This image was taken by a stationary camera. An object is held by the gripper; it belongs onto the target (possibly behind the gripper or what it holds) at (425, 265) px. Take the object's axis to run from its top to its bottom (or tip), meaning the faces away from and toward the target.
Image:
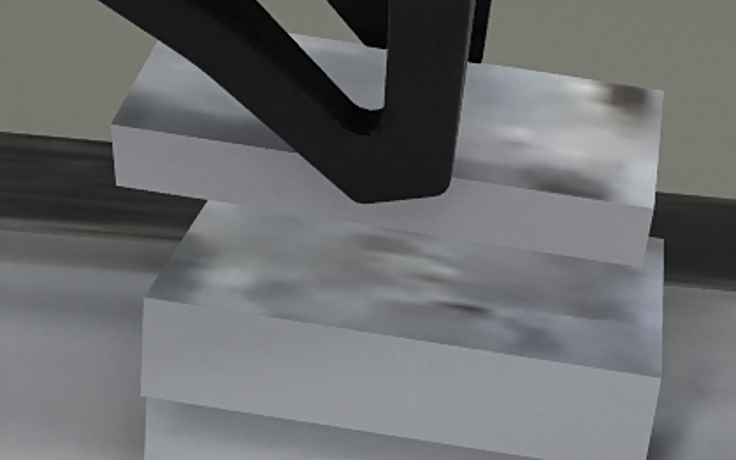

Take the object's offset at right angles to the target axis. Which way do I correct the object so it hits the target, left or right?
right
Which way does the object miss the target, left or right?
left
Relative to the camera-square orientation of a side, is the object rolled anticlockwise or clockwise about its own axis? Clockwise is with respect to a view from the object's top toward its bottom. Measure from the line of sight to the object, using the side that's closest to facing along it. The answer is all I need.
Clockwise
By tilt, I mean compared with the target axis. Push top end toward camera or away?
away
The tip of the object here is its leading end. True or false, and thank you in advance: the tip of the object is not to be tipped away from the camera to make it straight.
True
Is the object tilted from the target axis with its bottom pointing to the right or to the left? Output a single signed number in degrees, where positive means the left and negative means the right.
-2
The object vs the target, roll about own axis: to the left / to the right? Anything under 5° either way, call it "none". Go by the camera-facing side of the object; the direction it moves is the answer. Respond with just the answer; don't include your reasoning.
none
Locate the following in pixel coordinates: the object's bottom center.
(396, 165)
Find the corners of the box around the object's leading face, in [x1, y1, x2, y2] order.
[115, 73, 653, 267]
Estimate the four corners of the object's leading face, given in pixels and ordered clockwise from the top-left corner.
(175, 73), (653, 147), (642, 267), (115, 185)
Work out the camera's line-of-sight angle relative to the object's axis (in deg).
50°
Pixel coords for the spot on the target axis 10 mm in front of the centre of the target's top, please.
(431, 210)
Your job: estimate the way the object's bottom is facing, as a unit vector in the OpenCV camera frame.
[-0.11, 0.78, 0.61]
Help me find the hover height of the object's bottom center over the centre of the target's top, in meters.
0.0169 m
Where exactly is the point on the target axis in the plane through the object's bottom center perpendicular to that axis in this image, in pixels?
(436, 171)
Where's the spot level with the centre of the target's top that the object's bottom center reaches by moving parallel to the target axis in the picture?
(387, 260)
